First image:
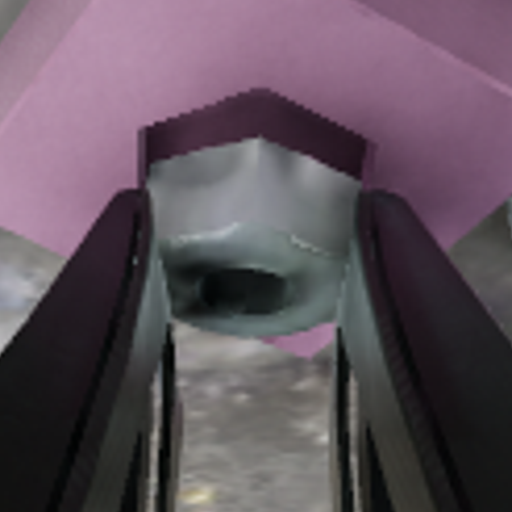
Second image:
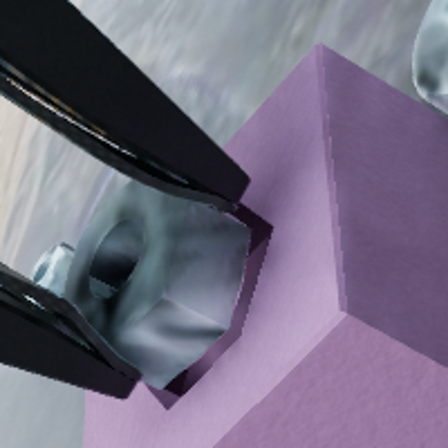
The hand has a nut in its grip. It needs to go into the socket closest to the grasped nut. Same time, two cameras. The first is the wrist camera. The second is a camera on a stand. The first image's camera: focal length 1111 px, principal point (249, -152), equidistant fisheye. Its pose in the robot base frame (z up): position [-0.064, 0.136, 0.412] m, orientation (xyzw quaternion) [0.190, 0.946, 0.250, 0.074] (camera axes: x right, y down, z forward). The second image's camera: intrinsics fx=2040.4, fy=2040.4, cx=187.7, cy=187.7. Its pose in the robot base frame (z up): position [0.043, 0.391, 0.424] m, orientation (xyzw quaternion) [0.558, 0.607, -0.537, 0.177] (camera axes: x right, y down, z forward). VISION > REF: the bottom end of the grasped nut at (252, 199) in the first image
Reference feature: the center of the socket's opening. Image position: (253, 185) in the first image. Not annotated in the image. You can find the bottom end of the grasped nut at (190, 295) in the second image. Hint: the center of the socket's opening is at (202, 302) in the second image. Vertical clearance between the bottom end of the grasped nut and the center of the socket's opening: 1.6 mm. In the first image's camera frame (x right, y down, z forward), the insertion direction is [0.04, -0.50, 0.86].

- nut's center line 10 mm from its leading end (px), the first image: (245, 292)
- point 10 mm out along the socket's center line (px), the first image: (248, 267)
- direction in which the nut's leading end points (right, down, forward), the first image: [0.06, -0.62, 0.78]
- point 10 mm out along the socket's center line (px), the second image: (123, 260)
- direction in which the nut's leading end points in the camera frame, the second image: [0.77, 0.41, 0.49]
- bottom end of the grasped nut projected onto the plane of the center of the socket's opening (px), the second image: (203, 302)
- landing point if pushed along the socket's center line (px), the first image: (253, 186)
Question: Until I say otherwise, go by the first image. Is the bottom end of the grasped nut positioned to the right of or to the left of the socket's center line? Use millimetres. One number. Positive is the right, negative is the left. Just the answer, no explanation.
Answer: +0.1
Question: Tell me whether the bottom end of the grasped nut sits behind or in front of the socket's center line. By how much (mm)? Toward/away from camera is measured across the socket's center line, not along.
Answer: behind, 0.2 mm
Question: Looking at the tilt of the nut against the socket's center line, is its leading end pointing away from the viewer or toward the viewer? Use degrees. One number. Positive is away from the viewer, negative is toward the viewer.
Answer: -8
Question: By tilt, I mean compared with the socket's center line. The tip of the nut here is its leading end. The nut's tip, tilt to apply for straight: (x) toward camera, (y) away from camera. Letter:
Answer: y
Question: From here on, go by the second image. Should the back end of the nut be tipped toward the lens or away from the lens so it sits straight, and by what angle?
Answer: Away from the lens, 8°
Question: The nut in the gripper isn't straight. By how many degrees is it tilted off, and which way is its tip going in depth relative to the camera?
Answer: 8°, tip away from the camera
